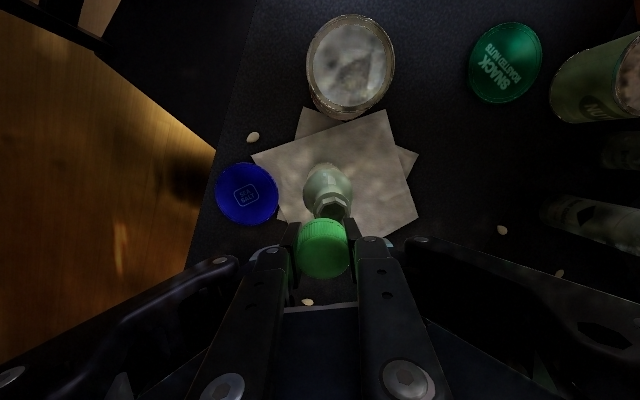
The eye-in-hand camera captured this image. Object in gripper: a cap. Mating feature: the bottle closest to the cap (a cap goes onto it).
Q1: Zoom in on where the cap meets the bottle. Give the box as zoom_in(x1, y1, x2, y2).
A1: zoom_in(270, 180, 370, 280)
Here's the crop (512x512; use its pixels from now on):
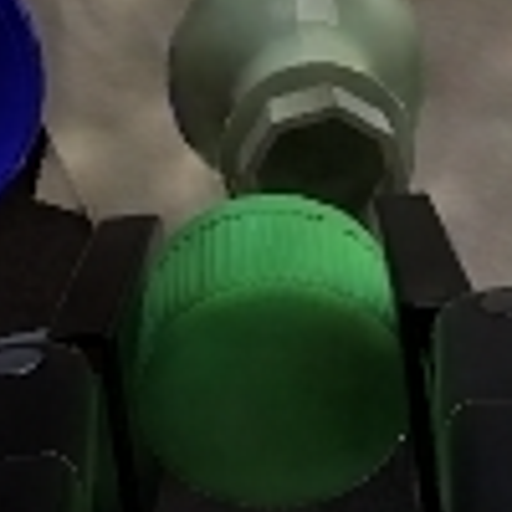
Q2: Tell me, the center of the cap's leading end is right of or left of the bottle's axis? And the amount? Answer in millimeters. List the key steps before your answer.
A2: Leading end at [270, 306], bottle at [325, 188]
Gap along the axis ≈ 23.5 mm
Pushed straight on, it lands at [268, 228]
Its miss has a component of 61.4 px left
Scale that way ≈ 8.17 px/mm
Offset = 61.4 / 8.17 = 7.5 mm
So: 7.5 mm left
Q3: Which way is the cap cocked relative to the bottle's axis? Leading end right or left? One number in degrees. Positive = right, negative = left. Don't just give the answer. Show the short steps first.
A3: Leading end at [270, 306]
10 mm back along its center line: [273, 365]
If it were straight, that would be at [271, 350]
The difference has a component of 0.1 px right
At about 10.59 px/mm, that's 0.1 / 10.59 = 0.0 mm
Its rear end leans asin(0.0 / 10) = 0° that way
So: 0
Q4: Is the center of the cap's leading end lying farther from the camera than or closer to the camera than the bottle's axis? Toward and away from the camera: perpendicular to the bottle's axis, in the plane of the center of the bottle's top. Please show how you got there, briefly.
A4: Leading end at [270, 306], bottle at [325, 188]
Gap along the axis ≈ 23.5 mm
Pushed straight on, it lands at [268, 228]
Its miss has a component of 33.6 px farther from the camera
Scale that way ≈ 7.76 px/mm
Offset = 33.6 / 7.76 = 4.3 mm
So: Farther
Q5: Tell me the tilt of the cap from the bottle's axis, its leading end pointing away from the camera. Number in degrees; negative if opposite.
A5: -9
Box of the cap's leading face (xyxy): [144, 194, 397, 410]
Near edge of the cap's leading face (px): [256, 194]
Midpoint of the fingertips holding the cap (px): [275, 296]
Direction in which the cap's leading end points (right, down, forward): [-0.02, -0.38, 0.92]
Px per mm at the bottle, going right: 8.2
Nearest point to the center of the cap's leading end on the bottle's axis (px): [339, 259]
